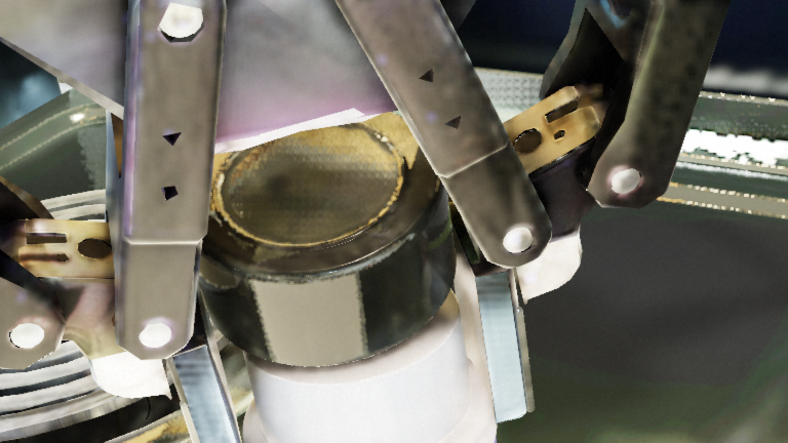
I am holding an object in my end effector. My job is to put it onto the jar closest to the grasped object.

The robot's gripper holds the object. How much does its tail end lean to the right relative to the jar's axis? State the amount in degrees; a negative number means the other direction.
0
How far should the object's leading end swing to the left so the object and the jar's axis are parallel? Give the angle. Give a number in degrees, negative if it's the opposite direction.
0
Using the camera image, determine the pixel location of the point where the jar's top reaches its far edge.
[338, 265]
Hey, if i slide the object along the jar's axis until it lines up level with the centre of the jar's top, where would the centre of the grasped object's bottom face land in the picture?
[336, 308]
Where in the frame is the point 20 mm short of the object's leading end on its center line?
[311, 184]
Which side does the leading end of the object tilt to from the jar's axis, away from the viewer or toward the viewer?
Away
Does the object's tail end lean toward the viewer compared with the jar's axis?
Yes
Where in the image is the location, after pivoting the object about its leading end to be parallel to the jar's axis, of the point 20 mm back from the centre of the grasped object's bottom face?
[307, 166]
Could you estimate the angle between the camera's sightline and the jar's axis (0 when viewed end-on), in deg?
59°
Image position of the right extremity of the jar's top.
[458, 296]
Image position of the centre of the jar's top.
[349, 318]
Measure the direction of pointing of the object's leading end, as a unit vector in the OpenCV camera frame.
[0.11, 0.72, 0.68]
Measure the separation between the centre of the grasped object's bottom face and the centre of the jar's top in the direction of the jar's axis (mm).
7.9 mm
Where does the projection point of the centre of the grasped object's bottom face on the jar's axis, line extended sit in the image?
[341, 279]
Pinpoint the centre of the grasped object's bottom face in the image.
[328, 269]
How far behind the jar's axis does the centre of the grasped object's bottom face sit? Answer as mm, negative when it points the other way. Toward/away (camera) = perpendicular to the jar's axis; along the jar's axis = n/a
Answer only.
4.3
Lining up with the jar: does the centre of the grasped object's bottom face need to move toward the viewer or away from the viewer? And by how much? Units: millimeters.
Toward, 4.3 mm
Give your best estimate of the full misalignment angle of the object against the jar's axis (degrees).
15°
